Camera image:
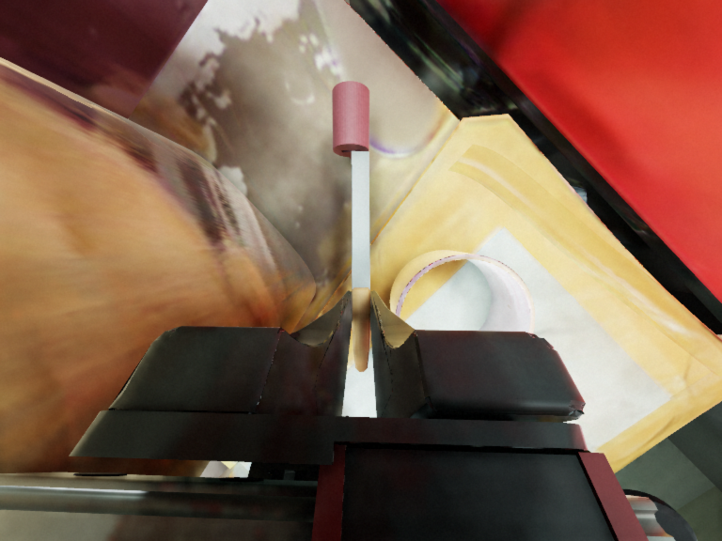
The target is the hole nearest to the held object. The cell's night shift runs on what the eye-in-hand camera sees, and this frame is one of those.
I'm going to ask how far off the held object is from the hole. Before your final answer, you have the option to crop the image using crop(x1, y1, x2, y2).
crop(310, 140, 410, 240)
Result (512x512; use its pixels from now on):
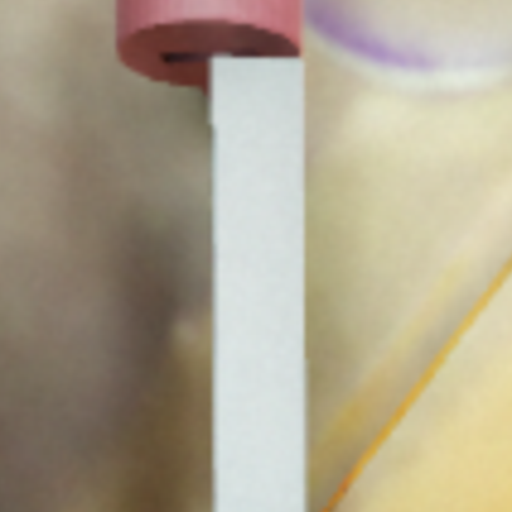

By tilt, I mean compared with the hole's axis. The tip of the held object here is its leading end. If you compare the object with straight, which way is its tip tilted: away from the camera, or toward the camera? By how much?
Away from the camera, 9.6 degrees

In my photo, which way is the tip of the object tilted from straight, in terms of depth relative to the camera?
Away from the camera

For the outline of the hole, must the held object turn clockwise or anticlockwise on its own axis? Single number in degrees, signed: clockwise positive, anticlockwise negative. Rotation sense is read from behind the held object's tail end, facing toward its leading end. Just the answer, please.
-13.3

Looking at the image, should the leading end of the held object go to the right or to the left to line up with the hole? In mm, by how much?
Left, 6.2 mm

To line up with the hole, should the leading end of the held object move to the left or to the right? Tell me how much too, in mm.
Left, 6.2 mm

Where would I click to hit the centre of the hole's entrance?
(209,56)

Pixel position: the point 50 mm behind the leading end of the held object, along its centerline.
(258,446)

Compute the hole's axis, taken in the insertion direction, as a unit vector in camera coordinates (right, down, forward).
[0.01, -0.99, -0.14]

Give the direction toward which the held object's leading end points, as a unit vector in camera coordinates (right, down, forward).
[0.00, -1.00, 0.03]

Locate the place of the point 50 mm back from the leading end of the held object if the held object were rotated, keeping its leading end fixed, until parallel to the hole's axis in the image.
(253,454)

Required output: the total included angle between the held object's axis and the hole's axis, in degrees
9.6°
